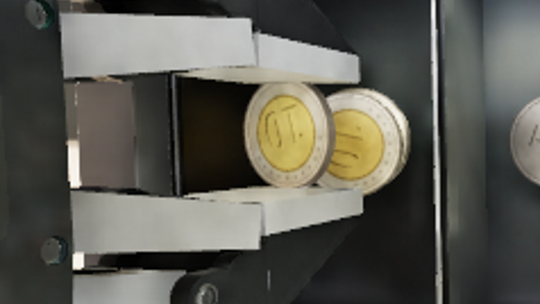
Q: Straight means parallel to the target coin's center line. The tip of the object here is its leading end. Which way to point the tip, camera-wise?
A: Away from the camera.
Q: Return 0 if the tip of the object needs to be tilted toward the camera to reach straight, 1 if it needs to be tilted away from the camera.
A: 1
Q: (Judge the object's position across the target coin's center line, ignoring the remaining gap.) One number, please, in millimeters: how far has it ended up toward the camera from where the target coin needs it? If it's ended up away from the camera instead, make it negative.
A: -9 mm
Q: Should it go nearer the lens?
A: Yes
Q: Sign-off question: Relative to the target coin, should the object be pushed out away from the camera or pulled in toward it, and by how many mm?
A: In toward the camera, 9 mm
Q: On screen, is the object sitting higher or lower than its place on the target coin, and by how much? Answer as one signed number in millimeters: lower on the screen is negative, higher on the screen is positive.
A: +2 mm
